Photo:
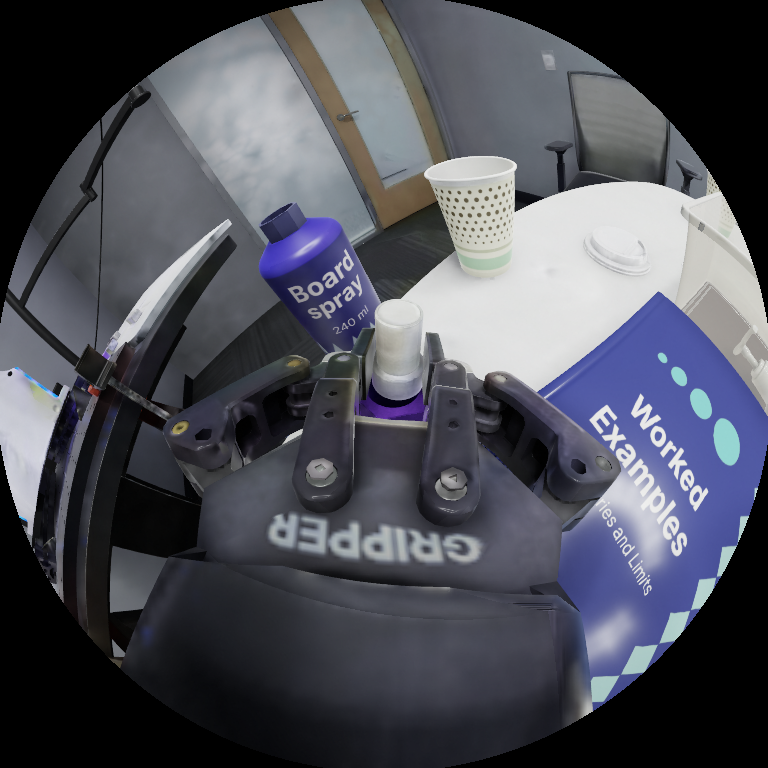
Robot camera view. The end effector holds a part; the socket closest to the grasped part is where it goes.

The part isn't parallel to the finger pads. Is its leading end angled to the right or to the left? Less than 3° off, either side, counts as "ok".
ok
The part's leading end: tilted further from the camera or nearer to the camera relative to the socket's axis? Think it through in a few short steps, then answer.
Leading end at x=397, y=379
30 mm back along its center line: x=398, y=340
If it were straight, that would be at x=398, y=337
The difference has a component of 2.9 px nearer to the camera
At about 1.26 px/mm, that's 2.9 / 1.26 = 2.3 mm
Its rear end leans asin(2.3 / 30) = 4° that way, so its leading end points further from the camera
Answer: further
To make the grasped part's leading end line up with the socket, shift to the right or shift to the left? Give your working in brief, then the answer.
Leading end at x=397, y=379, socket at x=392, y=386
Gap along the axis ≈ 2.6 mm
Pushed straight in, it lands at x=397, y=382
Its miss has a component of 4.7 px to the right
Scale that way ≈ 1.77 px/mm
Offset = 4.7 / 1.77 = 2.7 mm
Answer: left
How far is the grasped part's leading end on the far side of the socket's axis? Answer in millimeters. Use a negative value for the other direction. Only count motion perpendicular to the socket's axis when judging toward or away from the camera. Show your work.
Leading end at x=397, y=379, socket at x=392, y=386
Gap along the axis ≈ 2.6 mm
Pushed straight in, it lands at x=397, y=382
Its miss has a component of 3.7 px further from the camera
Scale that way ≈ 1.3 px/mm
Offset = 3.7 / 1.3 = 2.8 mm
Answer: 2.8
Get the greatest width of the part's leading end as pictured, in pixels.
51
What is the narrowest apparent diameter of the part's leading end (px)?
39
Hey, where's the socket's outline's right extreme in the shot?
x=419, y=386
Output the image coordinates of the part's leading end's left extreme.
x=372, y=379
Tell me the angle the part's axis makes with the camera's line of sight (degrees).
39
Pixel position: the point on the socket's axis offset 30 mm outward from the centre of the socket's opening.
x=393, y=344
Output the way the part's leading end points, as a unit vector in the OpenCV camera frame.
[0.02, 0.62, 0.79]
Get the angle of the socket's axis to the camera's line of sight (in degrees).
42
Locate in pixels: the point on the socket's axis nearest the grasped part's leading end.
x=392, y=383
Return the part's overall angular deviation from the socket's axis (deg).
4
